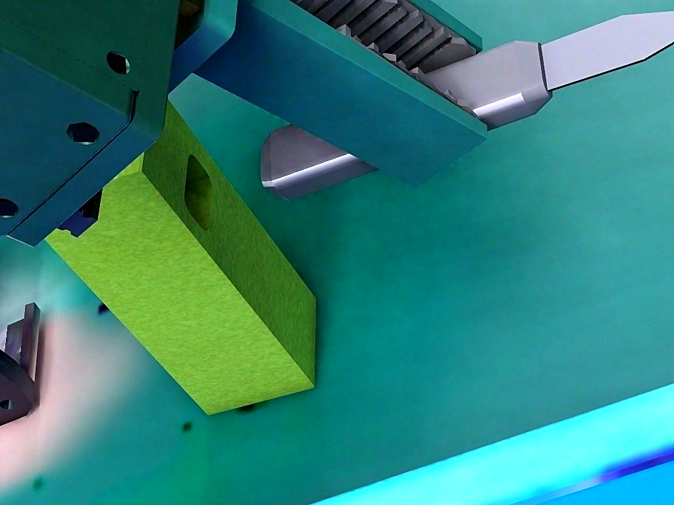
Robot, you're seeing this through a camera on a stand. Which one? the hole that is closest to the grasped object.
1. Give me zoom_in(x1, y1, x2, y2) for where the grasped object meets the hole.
zoom_in(130, 50, 390, 310)
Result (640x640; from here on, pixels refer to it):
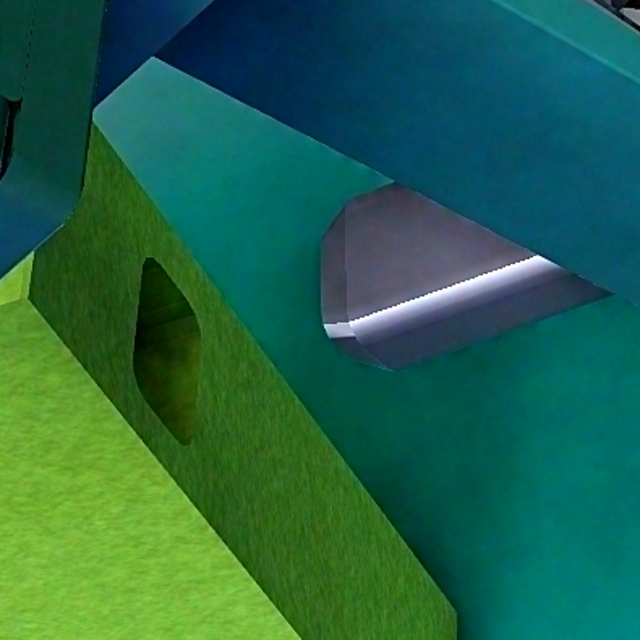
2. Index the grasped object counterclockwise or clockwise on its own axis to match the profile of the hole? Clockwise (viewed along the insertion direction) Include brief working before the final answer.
Across its leading end, its midline runs from [340, 235] to [342, 359]
Matched to the hole, that would run from [347, 242] to [335, 352]
So it's rolled about 10° counterclockwise
=> Clockwise
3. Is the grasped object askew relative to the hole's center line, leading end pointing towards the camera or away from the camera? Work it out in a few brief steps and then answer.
If it were straight, the grasped object would be seen about 70° from end-on
It's seen about 64° from end-on
Its back end leans 70 - 64 = 6° towards the camera, so its leading end points away from the camera
=> Away
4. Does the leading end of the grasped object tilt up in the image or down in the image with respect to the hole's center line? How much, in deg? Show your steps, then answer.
Leading end at [341, 296]
10 mm back along its center line: [423, 266]
If it were straight, that would be at [428, 268]
The difference has a component of 3.4 px up in the image
At about 9.77 px/mm, that's 3.4 / 9.77 = 0.3 mm
Its back end leans asin(0.3 / 10) = 2° that way, so its leading end points down in the image
=> Down, 2°
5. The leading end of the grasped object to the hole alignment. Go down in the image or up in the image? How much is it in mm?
Up, 0.1 mm
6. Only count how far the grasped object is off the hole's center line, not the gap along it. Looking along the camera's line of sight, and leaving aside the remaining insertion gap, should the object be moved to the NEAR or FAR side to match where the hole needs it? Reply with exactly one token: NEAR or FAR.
FAR
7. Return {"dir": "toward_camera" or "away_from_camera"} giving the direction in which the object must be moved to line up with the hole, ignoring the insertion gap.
{"dir": "away_from_camera"}
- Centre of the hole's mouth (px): [168, 350]
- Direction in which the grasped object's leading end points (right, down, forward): [-0.87, 0.28, 0.41]
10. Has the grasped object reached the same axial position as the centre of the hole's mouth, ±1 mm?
No
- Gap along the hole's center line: 22.0 mm
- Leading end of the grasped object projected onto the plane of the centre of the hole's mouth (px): [155, 355]
